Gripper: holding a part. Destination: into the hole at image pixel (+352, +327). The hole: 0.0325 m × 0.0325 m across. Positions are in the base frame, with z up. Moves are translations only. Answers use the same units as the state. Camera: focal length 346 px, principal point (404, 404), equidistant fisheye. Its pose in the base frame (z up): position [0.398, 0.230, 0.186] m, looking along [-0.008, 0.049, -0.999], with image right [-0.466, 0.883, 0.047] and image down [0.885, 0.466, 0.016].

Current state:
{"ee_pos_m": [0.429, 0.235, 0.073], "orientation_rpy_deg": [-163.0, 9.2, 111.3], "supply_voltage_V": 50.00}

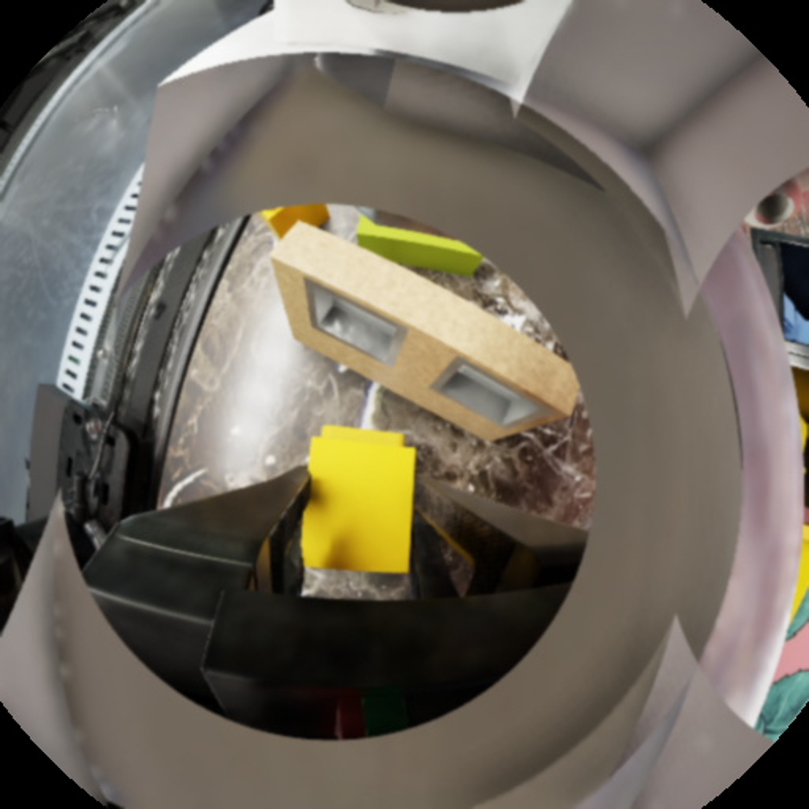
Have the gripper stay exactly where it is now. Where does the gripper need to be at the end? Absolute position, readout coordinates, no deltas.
[0.429, 0.235, 0.073]
